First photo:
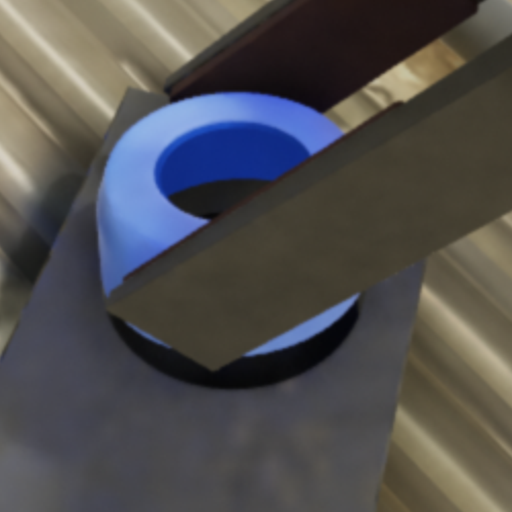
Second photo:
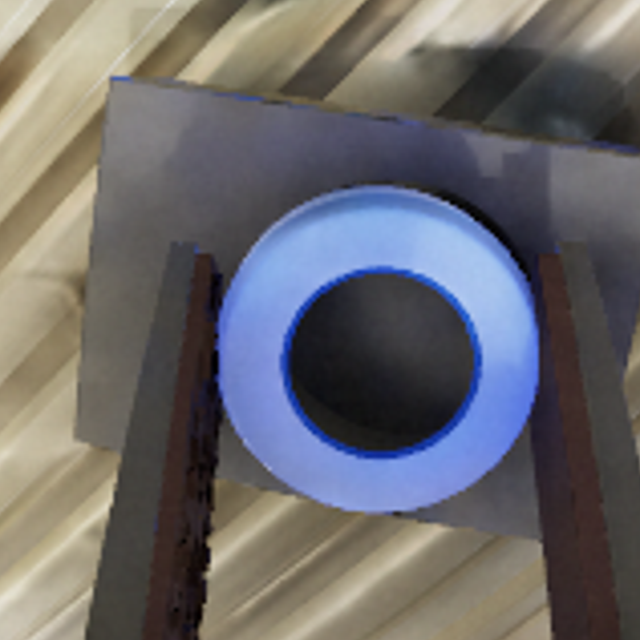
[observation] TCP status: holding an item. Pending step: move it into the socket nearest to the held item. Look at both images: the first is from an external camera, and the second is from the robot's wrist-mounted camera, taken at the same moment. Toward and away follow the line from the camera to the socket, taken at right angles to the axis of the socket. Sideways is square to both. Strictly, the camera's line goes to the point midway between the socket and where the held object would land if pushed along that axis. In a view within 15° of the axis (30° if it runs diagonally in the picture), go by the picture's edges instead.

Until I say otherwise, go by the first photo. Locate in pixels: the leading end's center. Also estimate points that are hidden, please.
(239, 257)

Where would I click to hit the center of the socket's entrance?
(239, 274)

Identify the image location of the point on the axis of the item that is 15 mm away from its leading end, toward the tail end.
(237, 195)

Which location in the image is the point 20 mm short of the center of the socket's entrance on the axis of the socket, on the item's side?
(244, 210)

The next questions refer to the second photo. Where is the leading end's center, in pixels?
(376, 337)

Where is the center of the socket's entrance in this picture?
(391, 326)

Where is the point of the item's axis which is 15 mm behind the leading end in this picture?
(379, 356)

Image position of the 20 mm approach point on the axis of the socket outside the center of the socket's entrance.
(370, 362)

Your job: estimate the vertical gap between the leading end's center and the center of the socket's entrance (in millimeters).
7

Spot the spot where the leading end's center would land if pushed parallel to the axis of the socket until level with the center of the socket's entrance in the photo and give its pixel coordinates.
(383, 325)

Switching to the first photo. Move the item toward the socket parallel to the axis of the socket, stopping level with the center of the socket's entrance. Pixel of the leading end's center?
(238, 279)

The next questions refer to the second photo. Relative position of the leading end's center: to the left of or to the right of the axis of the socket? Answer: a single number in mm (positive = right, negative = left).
-1

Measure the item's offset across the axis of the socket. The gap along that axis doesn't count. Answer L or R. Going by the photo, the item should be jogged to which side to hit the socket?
R

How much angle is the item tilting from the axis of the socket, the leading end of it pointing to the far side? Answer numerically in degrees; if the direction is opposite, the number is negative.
10

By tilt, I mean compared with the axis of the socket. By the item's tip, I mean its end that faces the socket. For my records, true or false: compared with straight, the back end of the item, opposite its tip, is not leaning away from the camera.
True

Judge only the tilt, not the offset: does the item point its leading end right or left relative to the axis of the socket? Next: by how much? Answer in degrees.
6° left

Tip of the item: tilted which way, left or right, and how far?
6° to the left
